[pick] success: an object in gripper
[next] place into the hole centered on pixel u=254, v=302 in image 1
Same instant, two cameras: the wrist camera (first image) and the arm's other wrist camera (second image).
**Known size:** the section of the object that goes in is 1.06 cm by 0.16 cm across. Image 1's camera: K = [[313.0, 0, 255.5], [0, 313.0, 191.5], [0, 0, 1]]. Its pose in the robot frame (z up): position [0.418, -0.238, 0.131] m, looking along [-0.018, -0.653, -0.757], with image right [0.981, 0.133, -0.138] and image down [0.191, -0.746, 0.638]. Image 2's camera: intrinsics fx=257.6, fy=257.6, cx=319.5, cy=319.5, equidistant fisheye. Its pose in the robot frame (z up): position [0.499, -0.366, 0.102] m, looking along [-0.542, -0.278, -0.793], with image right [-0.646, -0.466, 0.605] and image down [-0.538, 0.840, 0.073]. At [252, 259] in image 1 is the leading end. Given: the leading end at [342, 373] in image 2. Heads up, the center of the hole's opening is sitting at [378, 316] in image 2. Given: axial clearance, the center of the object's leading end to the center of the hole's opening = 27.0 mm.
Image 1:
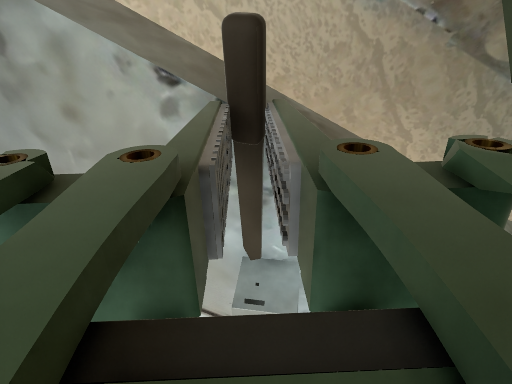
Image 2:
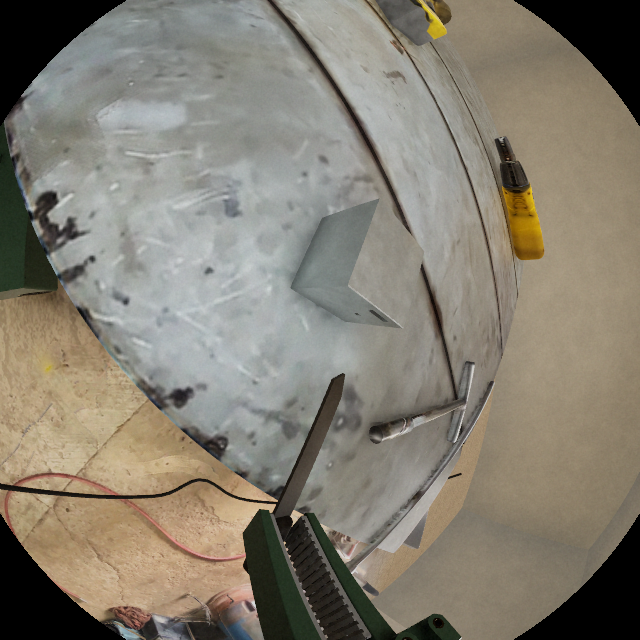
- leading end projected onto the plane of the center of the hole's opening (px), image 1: [253, 287]

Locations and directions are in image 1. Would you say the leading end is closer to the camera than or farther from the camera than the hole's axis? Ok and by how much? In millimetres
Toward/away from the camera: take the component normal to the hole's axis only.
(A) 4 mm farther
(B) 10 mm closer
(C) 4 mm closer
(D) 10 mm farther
D
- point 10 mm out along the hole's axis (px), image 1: [253, 292]

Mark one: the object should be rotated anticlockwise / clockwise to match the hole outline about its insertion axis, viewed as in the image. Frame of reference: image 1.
anticlockwise

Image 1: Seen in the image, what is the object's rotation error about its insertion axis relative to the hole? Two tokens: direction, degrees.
clockwise 11
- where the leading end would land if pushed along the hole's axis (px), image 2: [363, 316]
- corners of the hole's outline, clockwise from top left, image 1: [244, 298], [264, 300], [264, 305], [243, 303]
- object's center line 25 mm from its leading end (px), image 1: [251, 228]

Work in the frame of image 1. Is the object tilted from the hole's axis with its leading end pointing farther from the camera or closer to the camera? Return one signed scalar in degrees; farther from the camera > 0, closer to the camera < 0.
-1

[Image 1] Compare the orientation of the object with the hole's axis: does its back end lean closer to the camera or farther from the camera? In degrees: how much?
1 degree farther
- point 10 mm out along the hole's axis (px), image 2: [370, 338]
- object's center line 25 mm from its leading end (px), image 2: [321, 425]
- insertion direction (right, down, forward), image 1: [0.02, 0.77, 0.64]

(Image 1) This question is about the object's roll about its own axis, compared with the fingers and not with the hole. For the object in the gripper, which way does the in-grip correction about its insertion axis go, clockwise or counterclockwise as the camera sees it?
counterclockwise

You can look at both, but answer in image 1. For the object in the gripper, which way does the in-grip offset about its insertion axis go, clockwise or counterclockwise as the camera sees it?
clockwise
